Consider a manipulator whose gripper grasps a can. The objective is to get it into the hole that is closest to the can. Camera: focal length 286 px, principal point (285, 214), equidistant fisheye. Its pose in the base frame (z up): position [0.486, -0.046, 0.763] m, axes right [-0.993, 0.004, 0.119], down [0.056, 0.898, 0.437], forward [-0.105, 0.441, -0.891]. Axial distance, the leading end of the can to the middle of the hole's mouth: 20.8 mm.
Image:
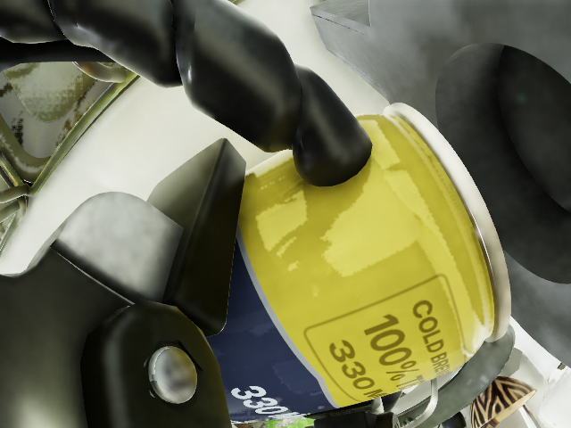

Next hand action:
Tilt the can's rear end 5.7 deg toward the bottom of the picture and 8.1 deg nearer to the camera, pivoting on its leading end. Then slide it straight in.
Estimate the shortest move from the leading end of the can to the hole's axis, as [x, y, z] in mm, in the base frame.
[0.5, -0.9, 0.4]
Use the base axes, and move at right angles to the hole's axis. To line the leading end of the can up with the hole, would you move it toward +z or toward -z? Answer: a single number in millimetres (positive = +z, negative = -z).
0.4
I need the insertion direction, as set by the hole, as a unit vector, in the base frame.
[-0.87, -0.49, 0.00]
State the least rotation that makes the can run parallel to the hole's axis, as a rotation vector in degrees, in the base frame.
[5, -9, -1]
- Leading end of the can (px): (447, 220)
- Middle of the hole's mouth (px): (512, 173)
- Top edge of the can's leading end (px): (391, 117)
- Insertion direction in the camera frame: [0.86, -0.49, -0.12]
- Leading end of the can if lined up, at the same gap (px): (447, 217)
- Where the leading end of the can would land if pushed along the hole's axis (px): (511, 176)
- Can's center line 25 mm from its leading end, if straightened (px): (346, 279)
